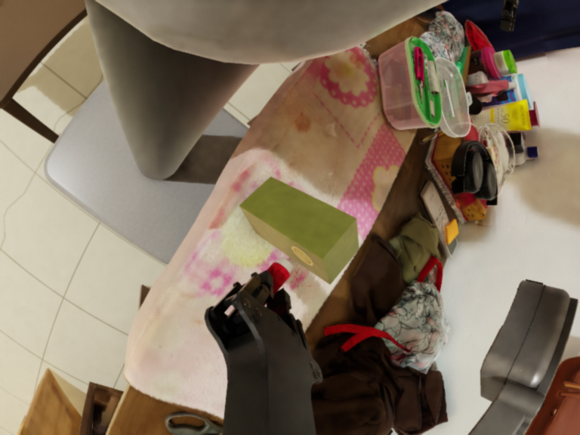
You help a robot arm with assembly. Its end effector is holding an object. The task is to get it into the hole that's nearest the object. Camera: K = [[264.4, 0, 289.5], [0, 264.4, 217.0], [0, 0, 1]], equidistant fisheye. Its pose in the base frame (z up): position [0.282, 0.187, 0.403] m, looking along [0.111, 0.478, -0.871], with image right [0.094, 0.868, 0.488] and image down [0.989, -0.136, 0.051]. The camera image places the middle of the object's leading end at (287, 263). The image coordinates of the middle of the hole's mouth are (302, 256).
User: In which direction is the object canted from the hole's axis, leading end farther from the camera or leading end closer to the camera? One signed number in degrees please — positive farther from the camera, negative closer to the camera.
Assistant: 8.6
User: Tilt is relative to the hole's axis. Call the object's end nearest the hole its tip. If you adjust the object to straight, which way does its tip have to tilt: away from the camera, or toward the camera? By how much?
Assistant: Toward the camera, 8.6 degrees
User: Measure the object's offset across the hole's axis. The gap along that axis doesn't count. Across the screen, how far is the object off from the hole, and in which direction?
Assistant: 5.2 mm to the left
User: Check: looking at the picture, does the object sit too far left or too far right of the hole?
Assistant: Too far left
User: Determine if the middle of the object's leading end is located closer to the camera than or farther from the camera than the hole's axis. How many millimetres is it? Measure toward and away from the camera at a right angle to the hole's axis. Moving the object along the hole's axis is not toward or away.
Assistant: Unclear from this view: somewhere between 7.0 mm farther and 21.0 mm farther. A closer look or another angle would help.
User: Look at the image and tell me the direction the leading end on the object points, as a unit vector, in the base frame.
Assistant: [-0.52, 0.84, -0.14]
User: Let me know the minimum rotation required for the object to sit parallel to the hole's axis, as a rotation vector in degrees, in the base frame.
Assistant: [7, 5, 3]
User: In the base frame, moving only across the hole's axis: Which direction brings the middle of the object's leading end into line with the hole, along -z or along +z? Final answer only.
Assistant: +z
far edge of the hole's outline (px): (300, 258)
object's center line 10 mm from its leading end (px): (279, 271)
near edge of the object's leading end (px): (289, 260)
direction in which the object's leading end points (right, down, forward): [0.61, -0.64, 0.47]
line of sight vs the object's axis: 69.7°
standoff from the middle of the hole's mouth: 10.5 mm
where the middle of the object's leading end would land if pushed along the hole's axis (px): (295, 254)
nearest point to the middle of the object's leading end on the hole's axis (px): (293, 265)
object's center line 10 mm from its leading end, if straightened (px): (279, 271)
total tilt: 8.8°
